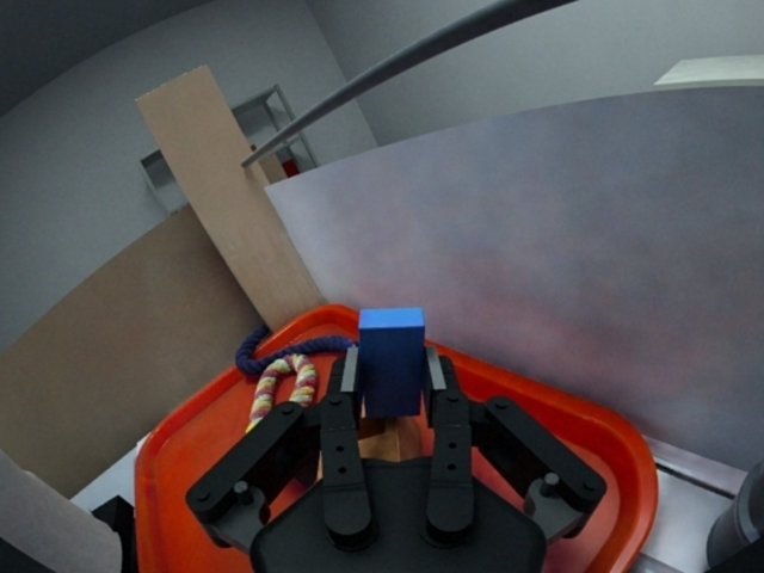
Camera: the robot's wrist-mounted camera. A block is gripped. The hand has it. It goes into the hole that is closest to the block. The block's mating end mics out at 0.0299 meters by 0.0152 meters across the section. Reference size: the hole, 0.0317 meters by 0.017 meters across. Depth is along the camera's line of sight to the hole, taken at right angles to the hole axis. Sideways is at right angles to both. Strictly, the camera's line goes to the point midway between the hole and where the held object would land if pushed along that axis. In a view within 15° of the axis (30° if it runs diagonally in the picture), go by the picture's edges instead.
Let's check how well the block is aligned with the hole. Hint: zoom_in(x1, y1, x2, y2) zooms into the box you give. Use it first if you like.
zoom_in(260, 260, 510, 510)
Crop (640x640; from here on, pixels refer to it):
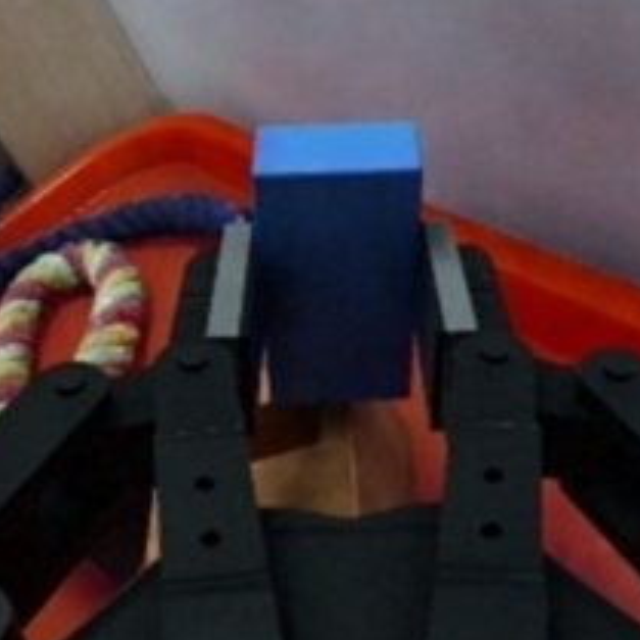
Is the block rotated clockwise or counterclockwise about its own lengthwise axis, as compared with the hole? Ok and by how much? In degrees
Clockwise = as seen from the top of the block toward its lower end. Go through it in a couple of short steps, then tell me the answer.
Across its lower end, its midline runs from [271, 379] to [409, 375]
Matched to the hole, that would run from [271, 380] to [409, 373]
So it's rolled about 2° clockwise
Answer: 2 deg clockwise
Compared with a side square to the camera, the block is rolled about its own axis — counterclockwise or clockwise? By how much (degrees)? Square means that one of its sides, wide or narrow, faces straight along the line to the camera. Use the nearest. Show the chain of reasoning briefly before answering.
Across its lower end, its midline runs from [271, 379] to [409, 375]
Square to the camera, that would run from [271, 379] to [409, 374]
So it's rolled about 0°
Answer: 0 deg
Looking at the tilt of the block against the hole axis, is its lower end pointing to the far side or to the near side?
far side
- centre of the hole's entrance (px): [255, 432]
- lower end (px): [340, 377]
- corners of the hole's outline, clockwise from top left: [196, 423], [319, 385], [321, 442], [190, 479]
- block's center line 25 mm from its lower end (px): [337, 293]
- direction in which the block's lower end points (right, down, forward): [0.04, 0.87, 0.49]
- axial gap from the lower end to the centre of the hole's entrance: 5.9 mm
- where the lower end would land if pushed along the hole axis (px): [351, 394]
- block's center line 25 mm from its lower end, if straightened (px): [290, 298]
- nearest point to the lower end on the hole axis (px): [243, 417]
